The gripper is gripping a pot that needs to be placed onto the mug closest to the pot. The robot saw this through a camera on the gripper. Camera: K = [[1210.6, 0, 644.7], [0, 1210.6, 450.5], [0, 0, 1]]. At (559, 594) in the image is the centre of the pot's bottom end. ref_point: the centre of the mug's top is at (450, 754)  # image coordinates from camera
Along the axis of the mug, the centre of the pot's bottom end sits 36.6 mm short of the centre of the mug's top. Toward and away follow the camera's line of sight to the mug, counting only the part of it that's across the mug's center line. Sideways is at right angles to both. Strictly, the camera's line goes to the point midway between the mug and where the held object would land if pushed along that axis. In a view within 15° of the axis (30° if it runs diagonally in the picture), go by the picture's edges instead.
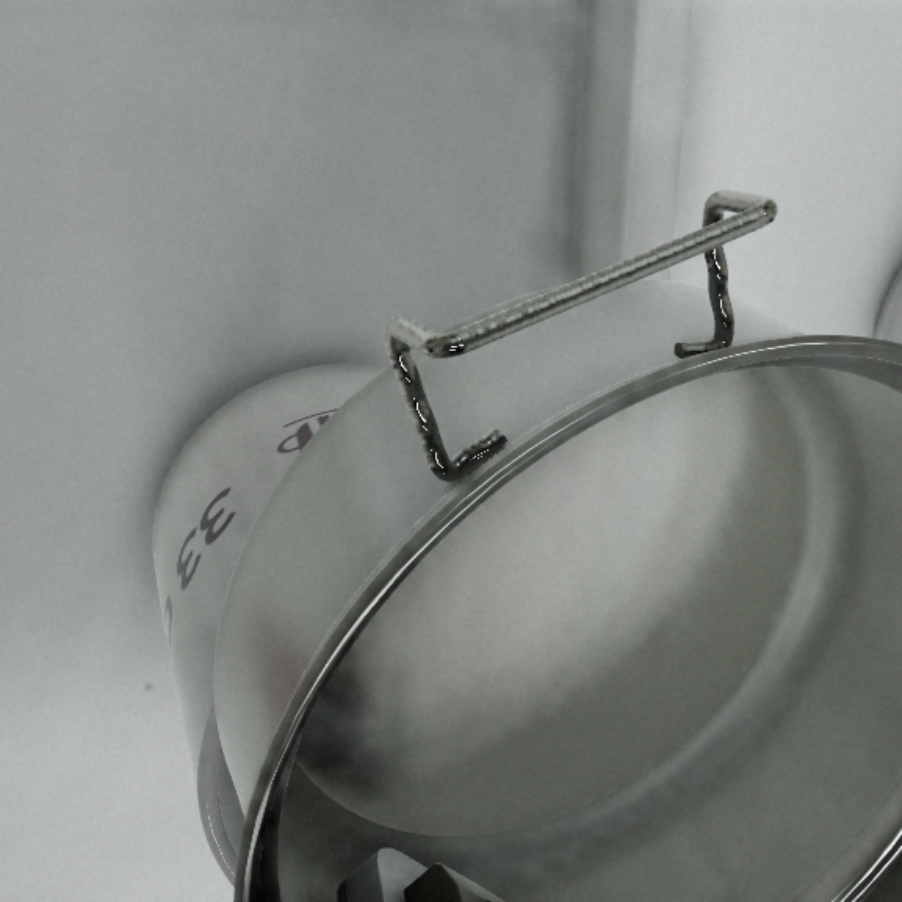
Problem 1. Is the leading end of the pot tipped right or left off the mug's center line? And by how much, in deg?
left, 3°

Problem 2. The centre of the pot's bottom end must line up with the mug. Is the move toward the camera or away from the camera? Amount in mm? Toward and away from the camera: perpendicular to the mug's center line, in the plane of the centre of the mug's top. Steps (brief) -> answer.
Leading end at (559, 594), mug at (450, 754)
Gap along the axis ≈ 36.6 mm
Pushed straight on, it lands at (480, 491)
Its miss has a component of 209.7 px toward the camera
Scale that way ≈ 5.21 px/mm
Offset = 209.7 / 5.21 = 40.2 mm
=> away, 40.2 mm

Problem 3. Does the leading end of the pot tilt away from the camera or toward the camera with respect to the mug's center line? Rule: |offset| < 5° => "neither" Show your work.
If it were straight, the pot would be seen about 34° from end-on
It's seen about 43° from end-on
Its tail end leans 43 - 34 = 9° away from the camera, so its leading end points toward the camera
=> toward

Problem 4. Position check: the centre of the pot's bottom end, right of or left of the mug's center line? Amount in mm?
right, 25.2 mm

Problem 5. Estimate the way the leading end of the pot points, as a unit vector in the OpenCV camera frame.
[-0.50, -0.43, 0.76]

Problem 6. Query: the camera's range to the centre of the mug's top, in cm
21.2 cm

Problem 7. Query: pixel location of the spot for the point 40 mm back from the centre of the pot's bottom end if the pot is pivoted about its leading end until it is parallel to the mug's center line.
(692, 766)
